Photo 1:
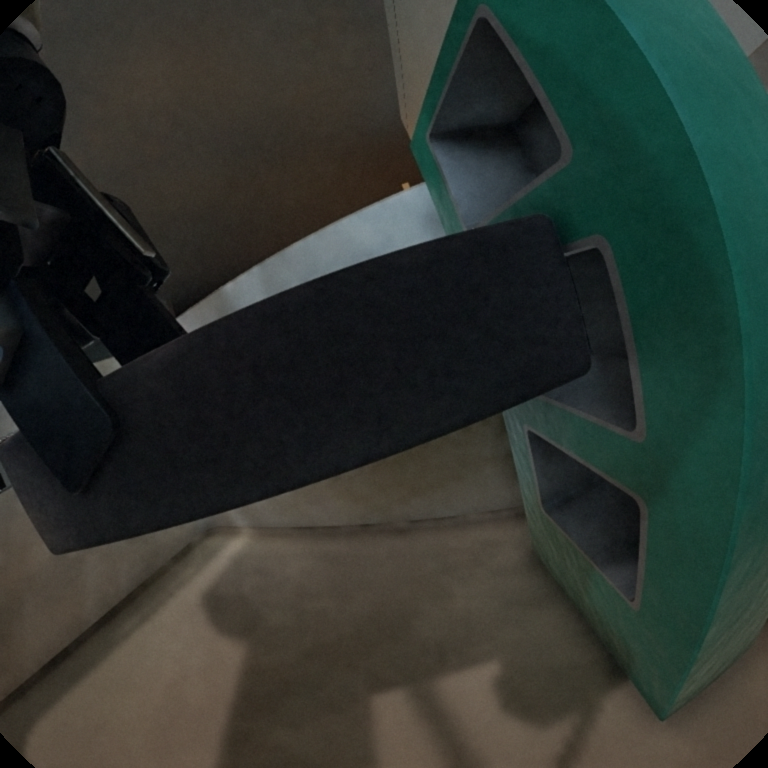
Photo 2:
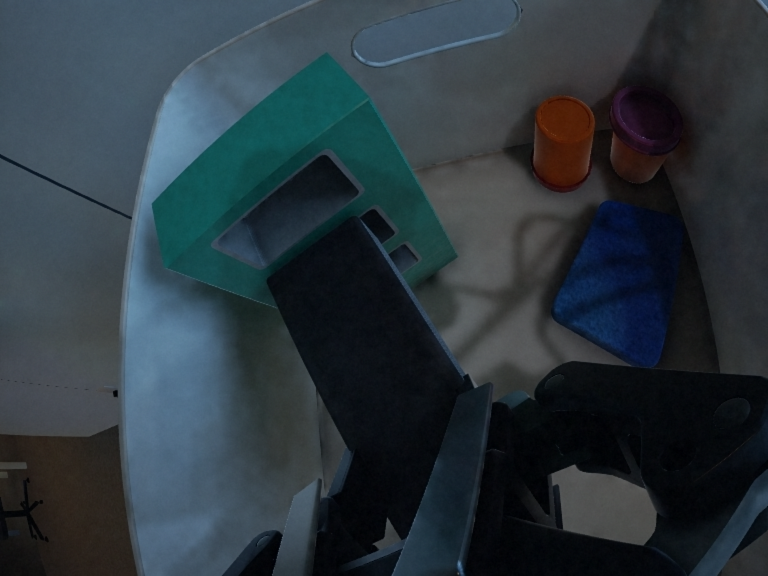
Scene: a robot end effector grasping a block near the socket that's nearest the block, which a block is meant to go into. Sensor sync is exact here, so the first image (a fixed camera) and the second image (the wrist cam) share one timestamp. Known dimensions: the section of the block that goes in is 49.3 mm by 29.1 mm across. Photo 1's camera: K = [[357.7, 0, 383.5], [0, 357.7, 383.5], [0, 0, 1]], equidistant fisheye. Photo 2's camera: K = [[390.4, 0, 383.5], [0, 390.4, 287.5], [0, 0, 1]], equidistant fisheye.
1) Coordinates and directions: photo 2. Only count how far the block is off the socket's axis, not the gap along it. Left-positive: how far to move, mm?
-8.6 mm
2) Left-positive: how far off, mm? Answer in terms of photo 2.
8.6 mm
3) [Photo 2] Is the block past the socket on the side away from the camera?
No
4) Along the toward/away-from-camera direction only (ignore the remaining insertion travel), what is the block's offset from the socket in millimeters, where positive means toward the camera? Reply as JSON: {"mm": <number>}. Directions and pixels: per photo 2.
{"mm": 7.7}
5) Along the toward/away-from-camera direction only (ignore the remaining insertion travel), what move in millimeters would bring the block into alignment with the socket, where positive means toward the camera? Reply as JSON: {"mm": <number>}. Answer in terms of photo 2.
{"mm": -7.7}
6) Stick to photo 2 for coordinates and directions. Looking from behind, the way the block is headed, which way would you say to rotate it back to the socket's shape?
Counterclockwise.
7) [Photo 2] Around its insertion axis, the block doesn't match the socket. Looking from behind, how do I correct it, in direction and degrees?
Counter-clockwise by 2°
